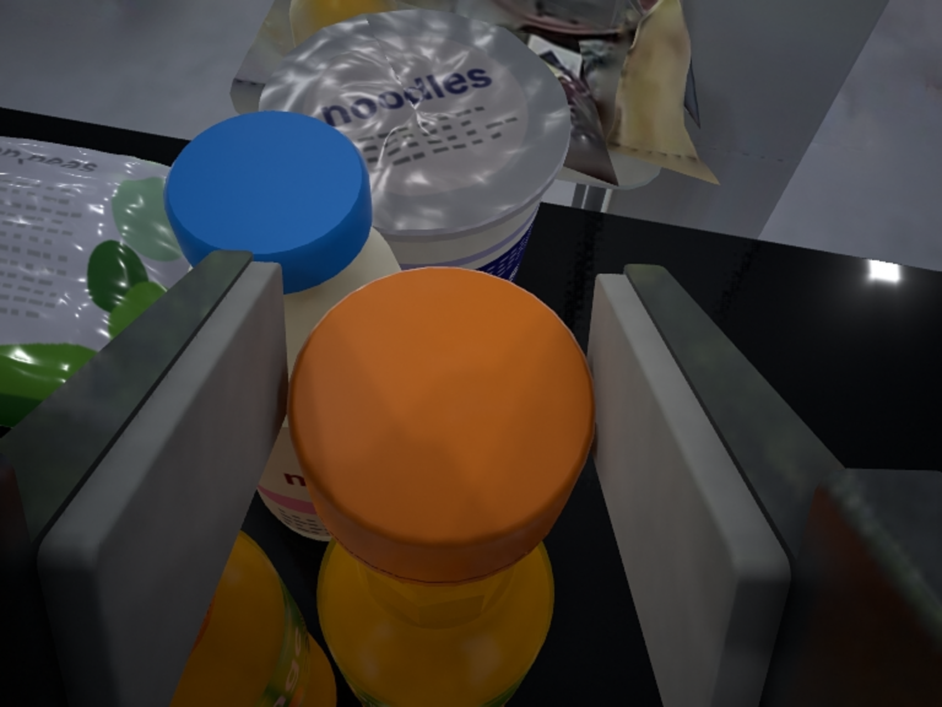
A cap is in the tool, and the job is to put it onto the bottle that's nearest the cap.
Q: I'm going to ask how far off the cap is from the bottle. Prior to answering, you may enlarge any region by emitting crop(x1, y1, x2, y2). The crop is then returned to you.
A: crop(30, 197, 540, 707)
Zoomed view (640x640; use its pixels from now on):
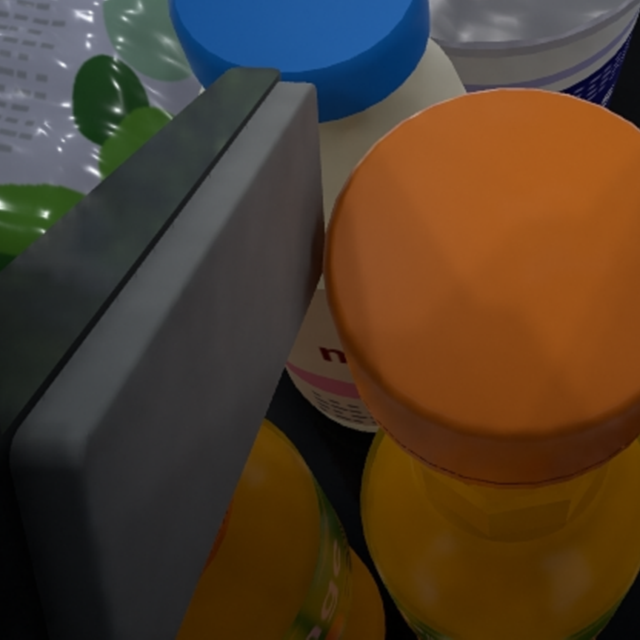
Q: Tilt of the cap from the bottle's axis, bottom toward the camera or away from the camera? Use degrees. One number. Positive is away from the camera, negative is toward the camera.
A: +3
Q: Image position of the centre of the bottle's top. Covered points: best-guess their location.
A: [512, 409]
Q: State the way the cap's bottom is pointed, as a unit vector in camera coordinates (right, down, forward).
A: [-0.06, 0.46, 0.89]
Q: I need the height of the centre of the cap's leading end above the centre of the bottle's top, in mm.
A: 36 mm
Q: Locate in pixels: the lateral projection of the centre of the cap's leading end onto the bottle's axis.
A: [515, 290]
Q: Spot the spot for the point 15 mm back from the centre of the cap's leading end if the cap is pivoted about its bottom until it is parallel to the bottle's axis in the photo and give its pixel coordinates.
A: [516, 248]
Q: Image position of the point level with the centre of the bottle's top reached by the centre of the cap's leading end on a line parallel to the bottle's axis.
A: [511, 433]
